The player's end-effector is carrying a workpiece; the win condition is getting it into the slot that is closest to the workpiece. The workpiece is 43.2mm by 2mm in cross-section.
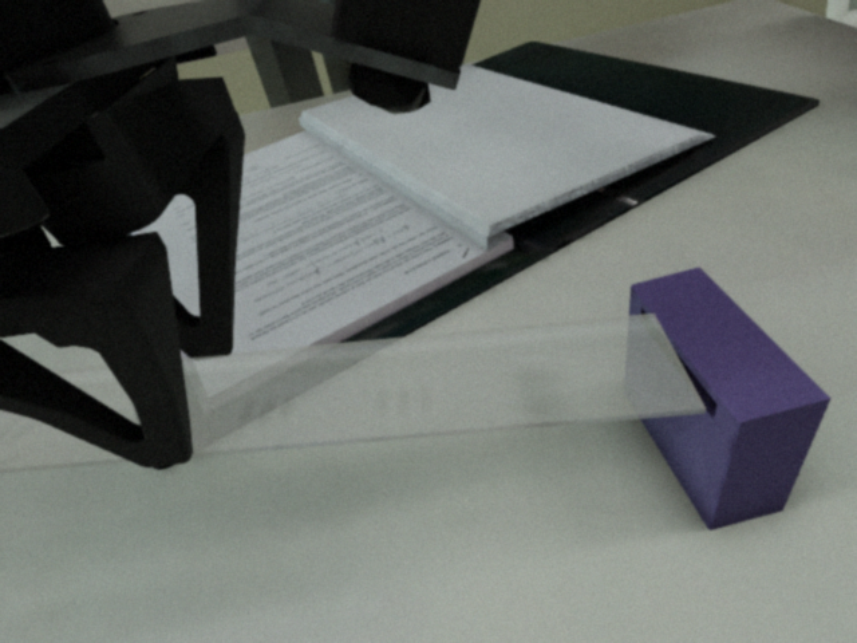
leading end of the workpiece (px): (677,358)
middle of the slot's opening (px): (674,358)
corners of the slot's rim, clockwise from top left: (641,307), (717,404), (713,419), (640,322)
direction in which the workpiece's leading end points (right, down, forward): [0.99, -0.10, -0.05]
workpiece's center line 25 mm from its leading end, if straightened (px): (598,379)
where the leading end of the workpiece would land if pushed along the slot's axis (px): (696,353)

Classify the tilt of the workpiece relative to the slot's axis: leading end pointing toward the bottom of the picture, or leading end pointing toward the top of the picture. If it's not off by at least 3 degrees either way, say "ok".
down

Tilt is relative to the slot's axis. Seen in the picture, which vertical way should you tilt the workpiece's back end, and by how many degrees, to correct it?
Down, 10°

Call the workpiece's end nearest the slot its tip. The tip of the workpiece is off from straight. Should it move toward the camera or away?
away

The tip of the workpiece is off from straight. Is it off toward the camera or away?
toward

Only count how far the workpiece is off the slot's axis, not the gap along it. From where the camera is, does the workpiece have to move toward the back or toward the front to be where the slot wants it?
back

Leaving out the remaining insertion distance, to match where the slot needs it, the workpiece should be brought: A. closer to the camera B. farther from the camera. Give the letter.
B

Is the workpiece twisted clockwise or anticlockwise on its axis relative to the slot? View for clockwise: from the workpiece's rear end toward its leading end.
anticlockwise
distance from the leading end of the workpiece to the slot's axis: 16.4 mm
